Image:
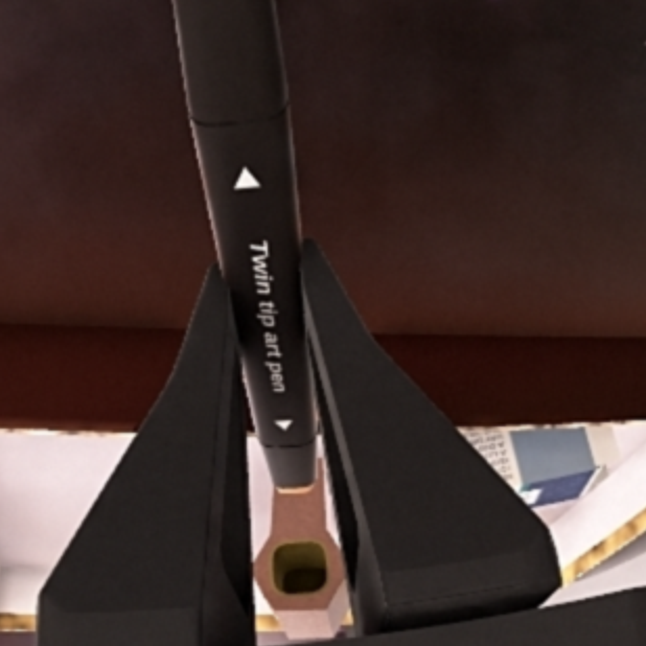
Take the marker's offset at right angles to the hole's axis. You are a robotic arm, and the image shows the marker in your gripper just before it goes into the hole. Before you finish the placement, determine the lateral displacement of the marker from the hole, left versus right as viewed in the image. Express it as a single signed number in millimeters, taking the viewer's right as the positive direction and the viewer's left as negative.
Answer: +6.4 mm

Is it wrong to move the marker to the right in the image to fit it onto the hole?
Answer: Yes

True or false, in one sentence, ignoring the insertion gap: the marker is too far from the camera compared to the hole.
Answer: False, it is not too far from the camera.

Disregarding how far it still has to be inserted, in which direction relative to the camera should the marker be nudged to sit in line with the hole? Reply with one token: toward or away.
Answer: away

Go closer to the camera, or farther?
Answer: Farther.

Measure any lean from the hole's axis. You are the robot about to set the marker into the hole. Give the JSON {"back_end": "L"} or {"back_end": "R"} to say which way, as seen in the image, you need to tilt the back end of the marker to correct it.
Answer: {"back_end": "L"}

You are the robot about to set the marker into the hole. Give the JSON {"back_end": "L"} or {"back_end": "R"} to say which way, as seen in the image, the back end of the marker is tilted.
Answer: {"back_end": "R"}

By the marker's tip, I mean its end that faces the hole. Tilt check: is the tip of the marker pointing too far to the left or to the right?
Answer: left

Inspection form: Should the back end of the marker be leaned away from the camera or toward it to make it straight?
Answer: The back end should be leaned 3° toward the camera.

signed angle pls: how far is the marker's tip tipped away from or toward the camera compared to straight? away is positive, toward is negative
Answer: -3°

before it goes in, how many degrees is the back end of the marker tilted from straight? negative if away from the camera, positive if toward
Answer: -3°
